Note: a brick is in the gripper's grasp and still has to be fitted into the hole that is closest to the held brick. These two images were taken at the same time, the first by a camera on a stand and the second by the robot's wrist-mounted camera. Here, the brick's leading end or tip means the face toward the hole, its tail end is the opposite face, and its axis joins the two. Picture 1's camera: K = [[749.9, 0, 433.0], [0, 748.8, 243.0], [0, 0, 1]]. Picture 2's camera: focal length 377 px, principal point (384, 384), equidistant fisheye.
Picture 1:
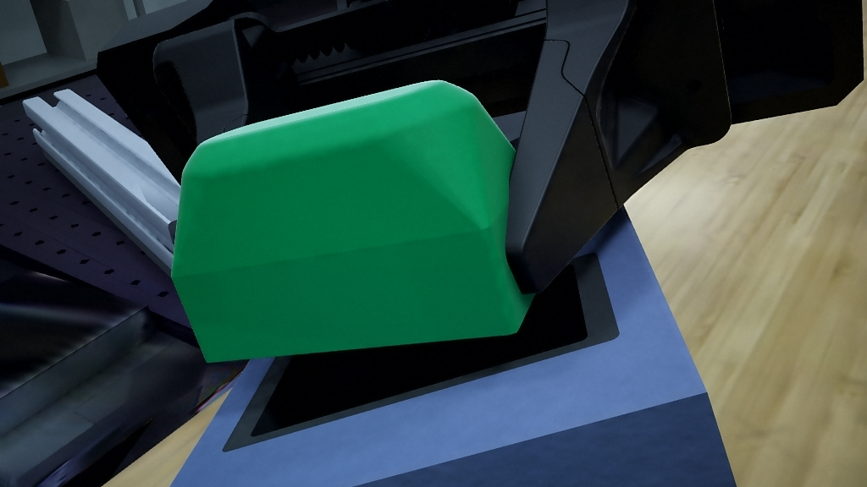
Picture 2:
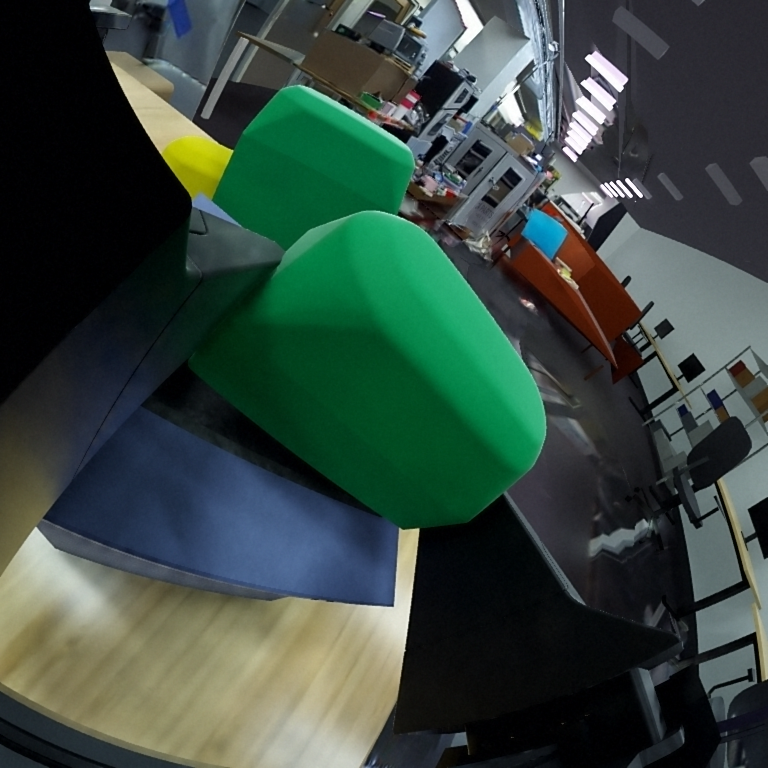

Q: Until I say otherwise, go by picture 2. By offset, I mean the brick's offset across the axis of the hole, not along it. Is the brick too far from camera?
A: Yes
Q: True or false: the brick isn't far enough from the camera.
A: False
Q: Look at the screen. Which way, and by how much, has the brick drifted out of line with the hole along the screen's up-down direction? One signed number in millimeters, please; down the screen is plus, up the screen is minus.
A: +4.8 mm
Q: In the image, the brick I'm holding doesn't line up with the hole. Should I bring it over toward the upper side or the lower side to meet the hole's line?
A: upper
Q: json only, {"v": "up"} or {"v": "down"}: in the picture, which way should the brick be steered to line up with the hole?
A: {"v": "up"}
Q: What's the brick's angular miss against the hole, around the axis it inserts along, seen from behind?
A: 13.3 degrees clockwise
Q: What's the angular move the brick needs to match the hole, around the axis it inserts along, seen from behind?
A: 13.3 degrees counterclockwise
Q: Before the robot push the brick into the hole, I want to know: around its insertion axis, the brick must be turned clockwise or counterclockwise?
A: Counterclockwise
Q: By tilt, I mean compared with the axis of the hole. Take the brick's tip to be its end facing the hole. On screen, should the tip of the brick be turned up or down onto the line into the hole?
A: up
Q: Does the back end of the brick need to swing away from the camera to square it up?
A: Yes
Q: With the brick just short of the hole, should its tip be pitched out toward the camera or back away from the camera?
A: Out toward the camera
